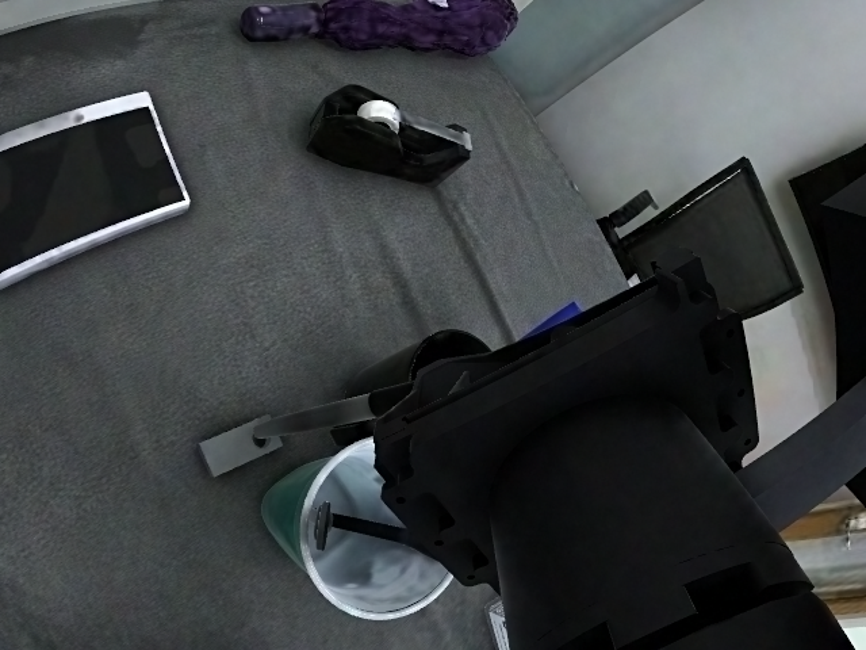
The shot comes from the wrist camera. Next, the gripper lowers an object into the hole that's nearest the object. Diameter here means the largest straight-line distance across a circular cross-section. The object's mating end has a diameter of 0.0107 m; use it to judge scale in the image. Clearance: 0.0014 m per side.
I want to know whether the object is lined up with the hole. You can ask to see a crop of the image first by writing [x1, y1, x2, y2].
[200, 360, 340, 500]
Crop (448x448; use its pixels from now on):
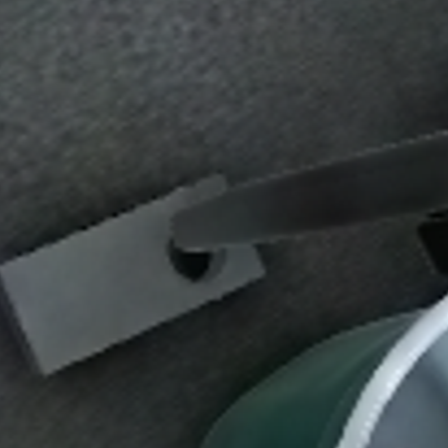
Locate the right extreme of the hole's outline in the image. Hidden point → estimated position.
(228, 253)
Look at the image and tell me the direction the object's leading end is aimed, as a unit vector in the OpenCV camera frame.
[-0.81, 0.31, 0.50]
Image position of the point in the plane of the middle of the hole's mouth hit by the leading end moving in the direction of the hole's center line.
(173, 233)
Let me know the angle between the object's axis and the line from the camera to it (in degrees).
35°
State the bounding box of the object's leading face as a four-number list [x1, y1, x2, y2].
[166, 208, 202, 253]
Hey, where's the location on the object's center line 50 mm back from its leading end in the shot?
(337, 190)
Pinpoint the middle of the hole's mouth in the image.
(197, 249)
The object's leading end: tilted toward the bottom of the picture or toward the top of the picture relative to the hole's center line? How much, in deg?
down, 7°
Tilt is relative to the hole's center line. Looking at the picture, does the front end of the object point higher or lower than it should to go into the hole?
lower
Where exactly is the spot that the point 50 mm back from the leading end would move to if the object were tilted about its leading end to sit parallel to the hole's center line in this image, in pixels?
(251, 213)
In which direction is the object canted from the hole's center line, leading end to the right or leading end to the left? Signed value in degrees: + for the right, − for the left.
-19
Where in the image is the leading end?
(184, 231)
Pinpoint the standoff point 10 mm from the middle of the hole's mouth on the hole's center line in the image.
(209, 247)
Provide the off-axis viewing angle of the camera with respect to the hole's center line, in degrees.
14°
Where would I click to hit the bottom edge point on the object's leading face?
(184, 253)
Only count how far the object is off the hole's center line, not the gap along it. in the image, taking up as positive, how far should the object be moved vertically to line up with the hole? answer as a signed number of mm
-3 mm
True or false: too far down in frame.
False
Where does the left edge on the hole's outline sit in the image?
(166, 246)
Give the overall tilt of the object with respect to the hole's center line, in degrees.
21°
